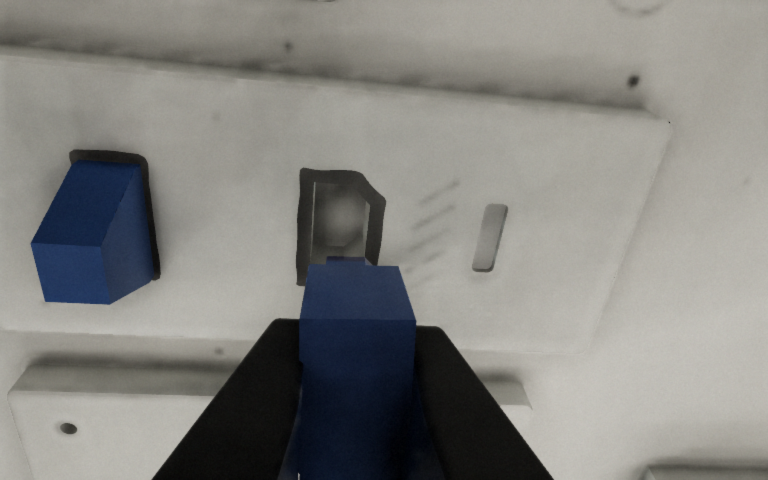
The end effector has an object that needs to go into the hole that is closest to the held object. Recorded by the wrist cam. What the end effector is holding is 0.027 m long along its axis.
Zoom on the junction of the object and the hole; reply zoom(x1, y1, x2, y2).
zoom(100, 30, 550, 480)
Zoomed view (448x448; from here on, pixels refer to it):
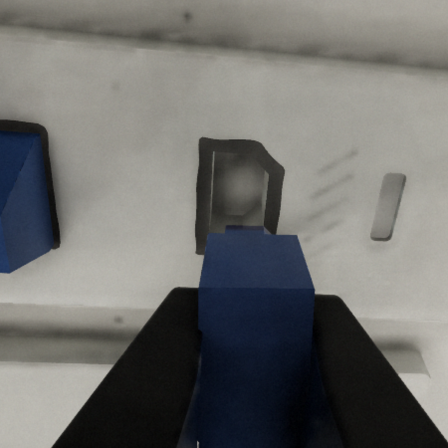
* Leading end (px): (249, 276)
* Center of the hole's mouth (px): (238, 201)
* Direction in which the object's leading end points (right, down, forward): [-0.08, -0.28, 0.96]
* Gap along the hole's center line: 14 mm
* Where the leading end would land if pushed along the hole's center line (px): (248, 229)
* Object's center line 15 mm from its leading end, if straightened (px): (250, 343)
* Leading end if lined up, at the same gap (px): (237, 246)
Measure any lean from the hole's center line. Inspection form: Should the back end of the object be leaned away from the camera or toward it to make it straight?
The back end should be leaned 12° away from the camera.
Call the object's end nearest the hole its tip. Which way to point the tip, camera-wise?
Toward the camera.
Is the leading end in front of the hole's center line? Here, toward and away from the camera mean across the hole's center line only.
No
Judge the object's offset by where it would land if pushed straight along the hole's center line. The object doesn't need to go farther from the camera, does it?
No, it doesn't.
